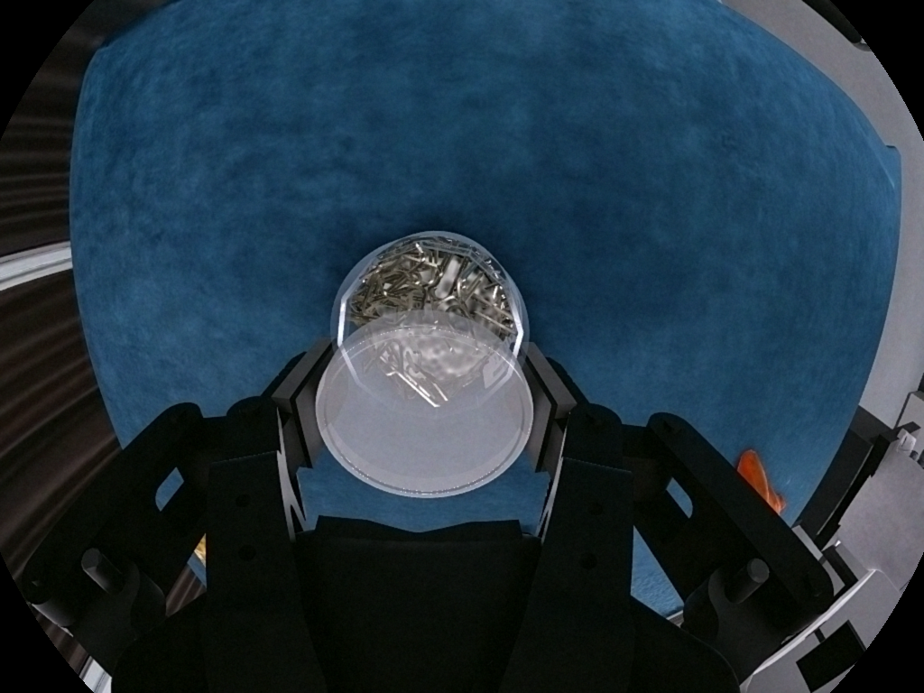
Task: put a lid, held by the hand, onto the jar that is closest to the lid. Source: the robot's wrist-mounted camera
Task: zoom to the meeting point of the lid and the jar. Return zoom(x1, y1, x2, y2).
zoom(230, 80, 690, 540)
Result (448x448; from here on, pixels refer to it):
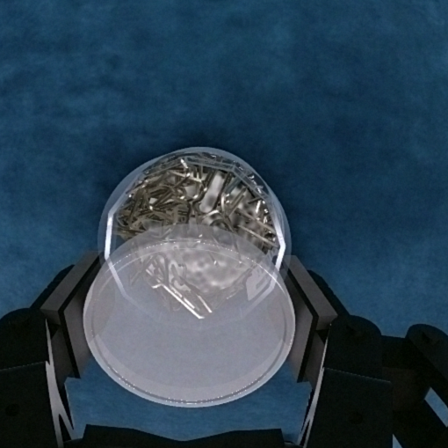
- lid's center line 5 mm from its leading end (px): (188, 330)
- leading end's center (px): (189, 319)

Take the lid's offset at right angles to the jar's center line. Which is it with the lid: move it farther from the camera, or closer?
Move it closer to the camera, 18.7 mm.

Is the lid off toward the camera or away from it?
away
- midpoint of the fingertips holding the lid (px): (190, 281)
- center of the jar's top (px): (192, 251)

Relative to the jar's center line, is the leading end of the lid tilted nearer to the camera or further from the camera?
nearer

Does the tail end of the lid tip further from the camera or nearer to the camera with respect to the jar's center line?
further

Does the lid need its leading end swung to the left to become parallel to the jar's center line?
no
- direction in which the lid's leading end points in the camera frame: [-0.06, -0.43, 0.90]
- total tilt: 5.7°
